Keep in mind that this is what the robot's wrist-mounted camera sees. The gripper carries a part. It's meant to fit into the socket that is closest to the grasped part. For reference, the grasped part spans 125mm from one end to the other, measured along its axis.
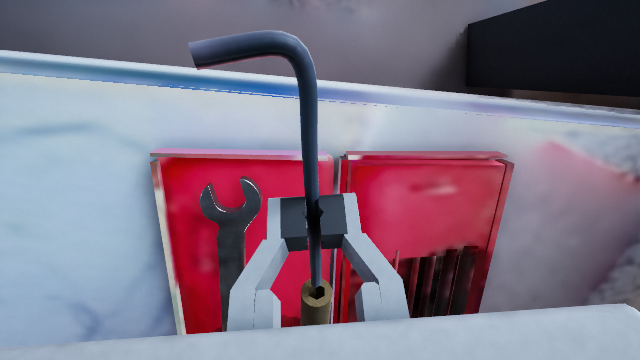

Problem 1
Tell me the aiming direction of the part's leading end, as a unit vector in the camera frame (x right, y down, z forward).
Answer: [0.02, 0.75, 0.66]
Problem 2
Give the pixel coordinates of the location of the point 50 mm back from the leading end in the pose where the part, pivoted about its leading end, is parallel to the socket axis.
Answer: [320, 217]
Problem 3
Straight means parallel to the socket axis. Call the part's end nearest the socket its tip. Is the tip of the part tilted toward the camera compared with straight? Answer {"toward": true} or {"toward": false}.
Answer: {"toward": false}
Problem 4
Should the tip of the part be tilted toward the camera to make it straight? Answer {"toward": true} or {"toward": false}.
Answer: {"toward": true}
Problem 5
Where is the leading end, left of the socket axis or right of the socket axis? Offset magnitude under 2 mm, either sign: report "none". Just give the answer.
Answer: none
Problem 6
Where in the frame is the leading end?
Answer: [316, 282]
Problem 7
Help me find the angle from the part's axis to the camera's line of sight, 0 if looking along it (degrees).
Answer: 30°
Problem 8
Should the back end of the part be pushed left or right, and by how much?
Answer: Right, 3°
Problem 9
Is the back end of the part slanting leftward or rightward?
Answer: It slants leftward.
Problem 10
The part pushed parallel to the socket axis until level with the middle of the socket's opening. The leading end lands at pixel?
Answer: [315, 288]
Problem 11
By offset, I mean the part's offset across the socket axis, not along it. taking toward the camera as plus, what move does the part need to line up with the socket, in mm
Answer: +1.8 mm
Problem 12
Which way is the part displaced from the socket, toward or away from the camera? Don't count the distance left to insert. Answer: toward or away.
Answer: away
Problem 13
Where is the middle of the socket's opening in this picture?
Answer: [316, 291]
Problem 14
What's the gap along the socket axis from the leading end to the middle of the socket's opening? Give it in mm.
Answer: 6.1 mm
